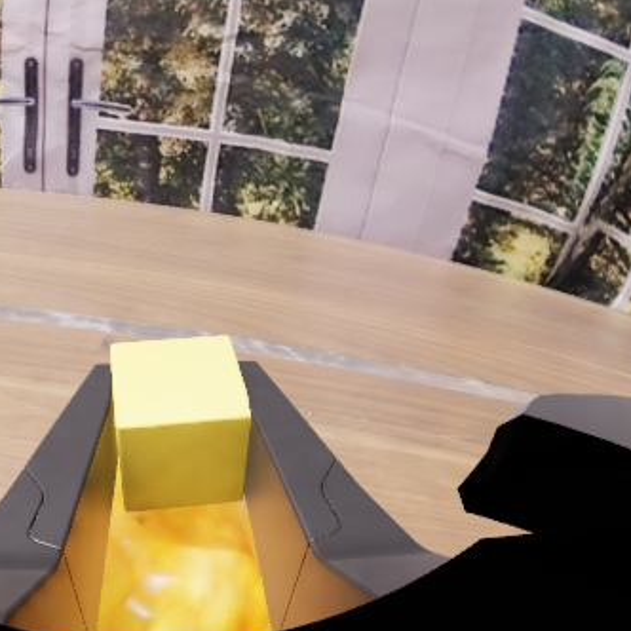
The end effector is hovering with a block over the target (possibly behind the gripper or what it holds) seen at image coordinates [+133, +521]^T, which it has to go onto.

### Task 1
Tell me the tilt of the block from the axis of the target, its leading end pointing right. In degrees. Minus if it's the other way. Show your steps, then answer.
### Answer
Leading end at [177, 463]
20 mm back along its center line: [177, 394]
If it were straight, that would be at [188, 388]
The difference has a component of 10.4 px left
At about 5.13 px/mm, that's 10.4 / 5.13 = 2.0 mm
Its top leans asin(2.0 / 20) = 6° that way, so its leading end points right
Answer: 6

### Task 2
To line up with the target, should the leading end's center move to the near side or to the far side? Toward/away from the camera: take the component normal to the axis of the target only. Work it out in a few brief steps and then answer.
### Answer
Leading end at [177, 463], target at [133, 521]
Gap along the axis ≈ 10.6 mm
Pushed straight on, it lands at [172, 497]
Its miss has a component of 27.9 px to the far side
Scale that way ≈ 3.25 px/mm
Offset = 27.9 / 3.25 = 8.6 mm
Answer: near side

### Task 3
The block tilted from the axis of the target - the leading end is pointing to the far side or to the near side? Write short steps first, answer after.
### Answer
If it were straight, the block would be seen about 48° from end-on
It's seen about 42° from end-on
Its top leans 48 - 42 = 6° to the near side, so its leading end points to the far side
Answer: far side

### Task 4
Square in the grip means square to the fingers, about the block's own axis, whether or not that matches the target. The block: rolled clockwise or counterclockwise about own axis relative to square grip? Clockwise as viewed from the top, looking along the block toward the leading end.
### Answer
counterclockwise
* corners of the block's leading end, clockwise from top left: [117, 429], [223, 420], [244, 502], [124, 514]
